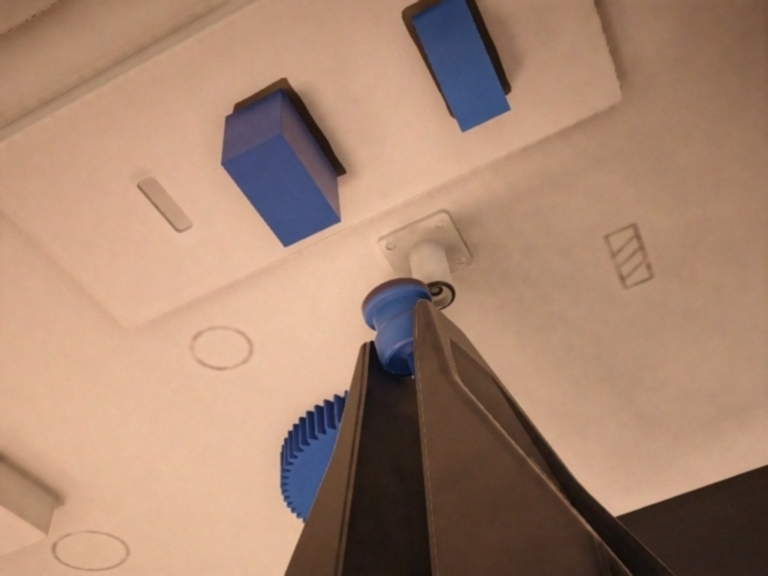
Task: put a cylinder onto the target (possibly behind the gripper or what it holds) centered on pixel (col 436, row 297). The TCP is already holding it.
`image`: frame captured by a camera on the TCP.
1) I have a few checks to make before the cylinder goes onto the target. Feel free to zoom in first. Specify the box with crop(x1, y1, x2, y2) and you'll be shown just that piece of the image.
crop(300, 170, 500, 370)
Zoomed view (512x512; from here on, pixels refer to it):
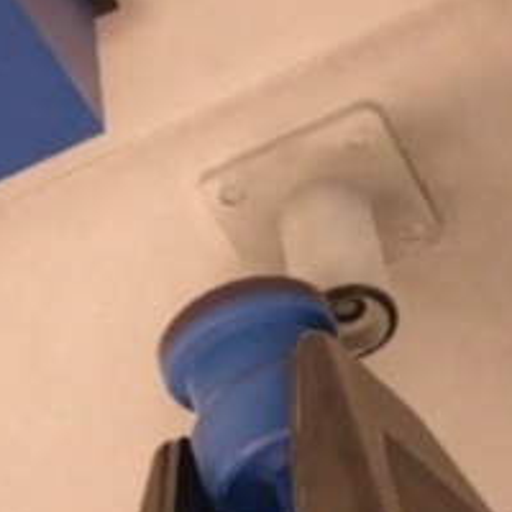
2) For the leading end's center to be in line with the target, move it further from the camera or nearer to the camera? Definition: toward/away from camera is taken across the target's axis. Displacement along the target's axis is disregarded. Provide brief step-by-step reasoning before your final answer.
Leading end at (242, 331), target at (349, 326)
Gap along the axis ≈ 4.3 mm
Pushed straight on, it lands at (236, 296)
Its miss has a component of 51.3 px nearer to the camera
Scale that way ≈ 8.88 px/mm
Offset = 51.3 / 8.88 = 5.8 mm
Final answer: further
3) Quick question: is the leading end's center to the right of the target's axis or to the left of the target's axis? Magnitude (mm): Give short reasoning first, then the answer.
Leading end at (242, 331), target at (349, 326)
Gap along the axis ≈ 4.3 mm
Pushed straight on, it lands at (236, 296)
Its miss has a component of 105.1 px to the left
Scale that way ≈ 12.0 px/mm
Offset = 105.1 / 12.0 = 8.8 mm
Final answer: left, 8.8 mm
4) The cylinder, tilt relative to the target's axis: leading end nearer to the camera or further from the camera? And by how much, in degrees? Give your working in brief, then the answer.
Leading end at (242, 331)
10 mm back along its center line: (278, 429)
If it were straight, that would be at (257, 417)
The difference has a component of 17.6 px further from the camera
At about 9.1 px/mm, that's 17.6 / 9.1 = 1.9 mm
Its back end leans asin(1.9 / 10) = 11° that way, so its leading end points nearer to the camera
Final answer: nearer, 11°
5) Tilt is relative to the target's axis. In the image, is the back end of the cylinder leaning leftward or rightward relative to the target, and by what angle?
Rightward, 8°
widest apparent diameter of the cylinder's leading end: 181 px
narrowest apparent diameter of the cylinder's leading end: 106 px
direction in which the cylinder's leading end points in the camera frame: [-0.27, -0.75, 0.60]
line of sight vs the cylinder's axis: 54°
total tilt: 14°
